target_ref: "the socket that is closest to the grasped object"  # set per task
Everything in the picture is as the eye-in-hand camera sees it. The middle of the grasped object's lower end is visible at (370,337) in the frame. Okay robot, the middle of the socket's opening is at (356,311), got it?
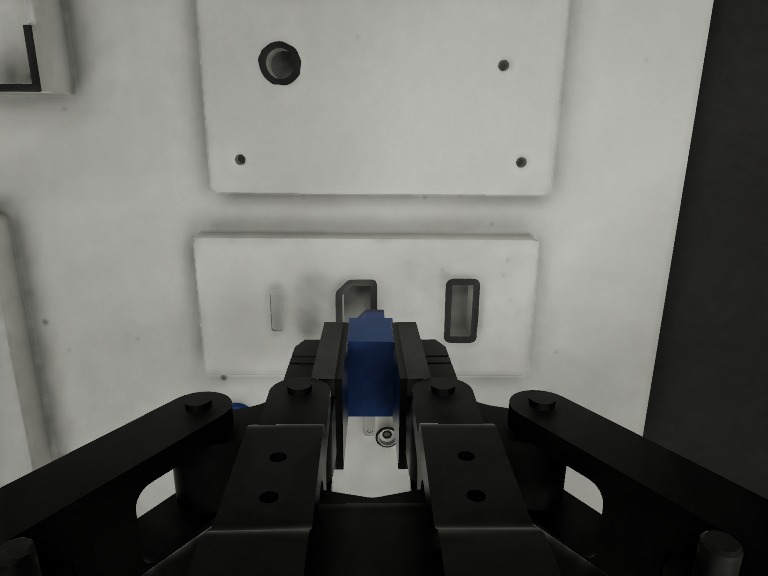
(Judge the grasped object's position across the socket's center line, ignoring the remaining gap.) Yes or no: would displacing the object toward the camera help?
No

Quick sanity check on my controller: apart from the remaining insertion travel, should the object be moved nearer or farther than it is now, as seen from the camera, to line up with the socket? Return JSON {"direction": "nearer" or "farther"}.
{"direction": "farther"}

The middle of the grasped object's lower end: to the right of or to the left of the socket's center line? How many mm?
right, 5 mm

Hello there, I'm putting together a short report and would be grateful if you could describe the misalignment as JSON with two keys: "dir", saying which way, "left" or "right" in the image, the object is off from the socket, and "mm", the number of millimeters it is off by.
{"dir": "right", "mm": 5}
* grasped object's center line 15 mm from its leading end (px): (370,359)
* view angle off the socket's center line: 20°
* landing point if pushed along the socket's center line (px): (370,303)
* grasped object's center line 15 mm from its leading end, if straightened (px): (370,358)
